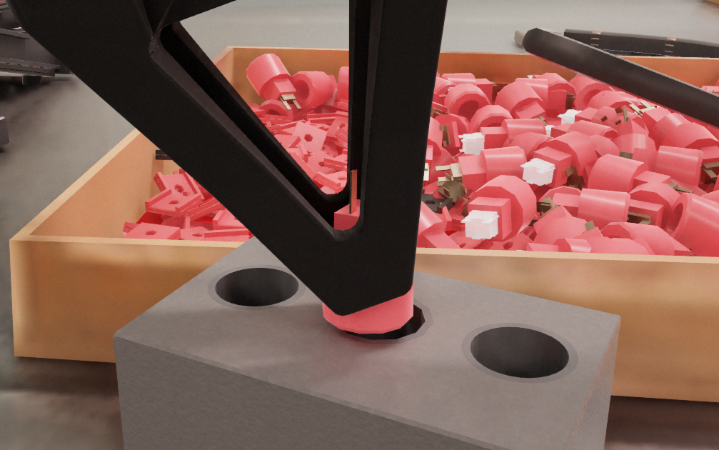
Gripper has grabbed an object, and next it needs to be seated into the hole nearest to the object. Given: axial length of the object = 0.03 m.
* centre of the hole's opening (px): [378, 316]
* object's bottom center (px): [367, 316]
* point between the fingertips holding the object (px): [368, 284]
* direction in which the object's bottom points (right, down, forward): [0.00, 0.96, 0.28]
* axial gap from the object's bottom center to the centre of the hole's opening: 2.0 mm
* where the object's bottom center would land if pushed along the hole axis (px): [367, 325]
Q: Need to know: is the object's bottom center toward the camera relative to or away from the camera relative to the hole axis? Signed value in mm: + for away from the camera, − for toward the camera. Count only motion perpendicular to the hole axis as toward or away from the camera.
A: -3.6
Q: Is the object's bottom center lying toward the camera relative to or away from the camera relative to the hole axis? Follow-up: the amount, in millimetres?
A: toward, 3.6 mm
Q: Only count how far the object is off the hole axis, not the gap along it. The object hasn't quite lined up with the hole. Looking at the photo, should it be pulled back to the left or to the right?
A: It should be pulled back to the right.
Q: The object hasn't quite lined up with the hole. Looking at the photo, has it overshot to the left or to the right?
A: It has overshot to the left.
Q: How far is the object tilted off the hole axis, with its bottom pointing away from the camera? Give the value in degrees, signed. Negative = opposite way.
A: -4.8
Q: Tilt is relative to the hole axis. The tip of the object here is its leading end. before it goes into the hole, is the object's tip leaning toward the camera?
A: yes
